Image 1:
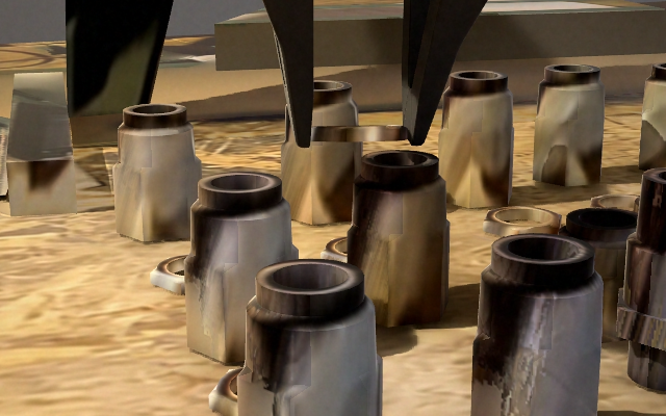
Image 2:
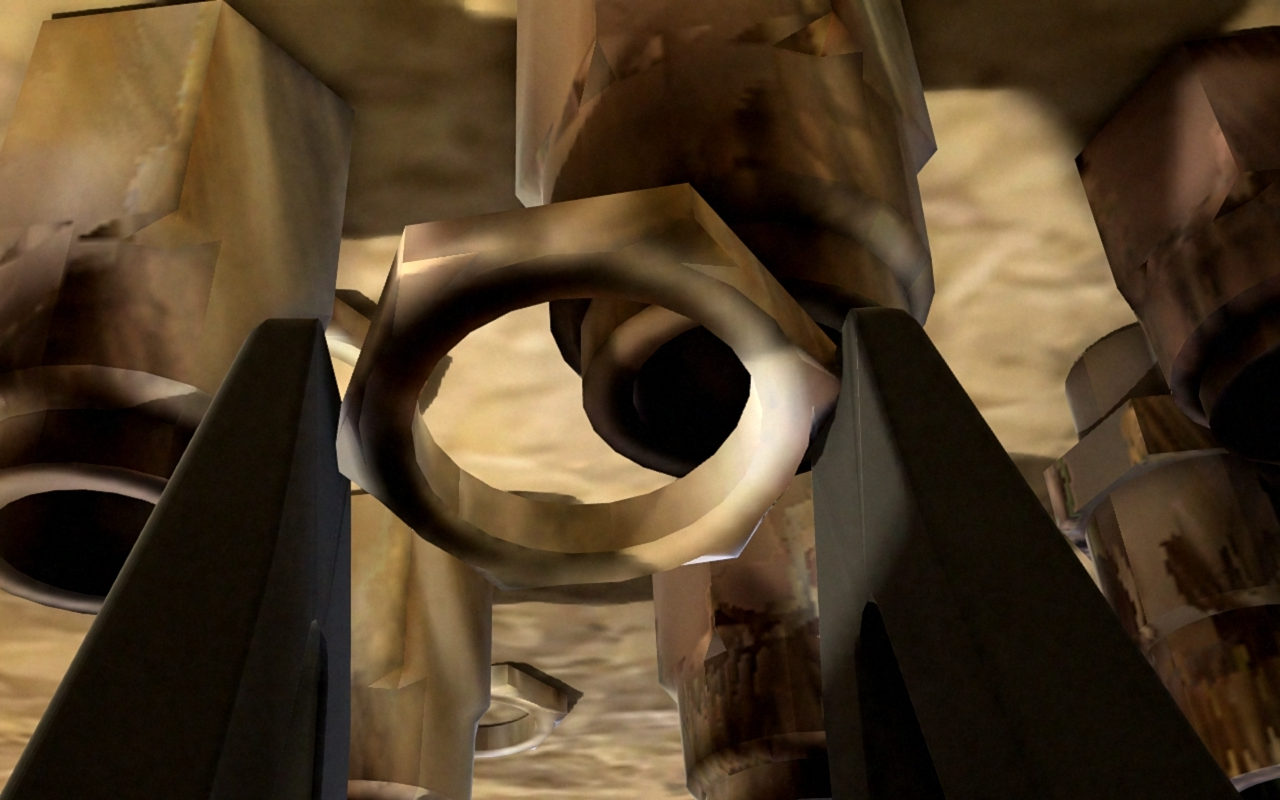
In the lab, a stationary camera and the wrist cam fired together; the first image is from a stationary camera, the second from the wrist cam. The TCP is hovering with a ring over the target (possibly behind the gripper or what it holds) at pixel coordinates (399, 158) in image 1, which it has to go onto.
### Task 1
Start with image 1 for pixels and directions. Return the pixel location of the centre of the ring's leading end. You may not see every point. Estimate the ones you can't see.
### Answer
[358, 140]
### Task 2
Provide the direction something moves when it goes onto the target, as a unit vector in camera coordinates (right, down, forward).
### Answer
[0.00, 0.96, 0.28]
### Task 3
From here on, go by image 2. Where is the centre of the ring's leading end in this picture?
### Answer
[585, 387]
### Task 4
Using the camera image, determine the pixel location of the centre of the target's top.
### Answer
[749, 390]
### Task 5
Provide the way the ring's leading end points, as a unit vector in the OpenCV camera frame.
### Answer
[-0.07, -0.67, 0.74]
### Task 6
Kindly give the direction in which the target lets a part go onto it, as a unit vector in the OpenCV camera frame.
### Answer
[-0.05, -0.80, 0.60]
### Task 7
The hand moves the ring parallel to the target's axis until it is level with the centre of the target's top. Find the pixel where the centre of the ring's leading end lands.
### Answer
[583, 331]
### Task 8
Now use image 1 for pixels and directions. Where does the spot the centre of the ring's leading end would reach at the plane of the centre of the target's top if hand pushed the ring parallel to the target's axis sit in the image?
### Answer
[358, 155]
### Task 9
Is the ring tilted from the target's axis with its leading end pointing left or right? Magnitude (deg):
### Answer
right, 1°
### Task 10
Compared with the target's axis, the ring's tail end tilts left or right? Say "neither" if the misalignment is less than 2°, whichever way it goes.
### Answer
neither
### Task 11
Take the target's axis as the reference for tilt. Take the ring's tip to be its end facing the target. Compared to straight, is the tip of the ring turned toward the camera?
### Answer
Yes
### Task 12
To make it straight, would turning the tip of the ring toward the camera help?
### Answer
No
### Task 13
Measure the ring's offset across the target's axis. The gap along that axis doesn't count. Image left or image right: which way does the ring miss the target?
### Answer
Image left
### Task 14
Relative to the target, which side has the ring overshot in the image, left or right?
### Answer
Left
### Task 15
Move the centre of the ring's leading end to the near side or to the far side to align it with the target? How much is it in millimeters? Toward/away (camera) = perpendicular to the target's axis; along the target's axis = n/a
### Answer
near side, 4 mm
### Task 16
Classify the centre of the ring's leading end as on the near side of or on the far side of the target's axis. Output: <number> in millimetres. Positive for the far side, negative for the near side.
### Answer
+4
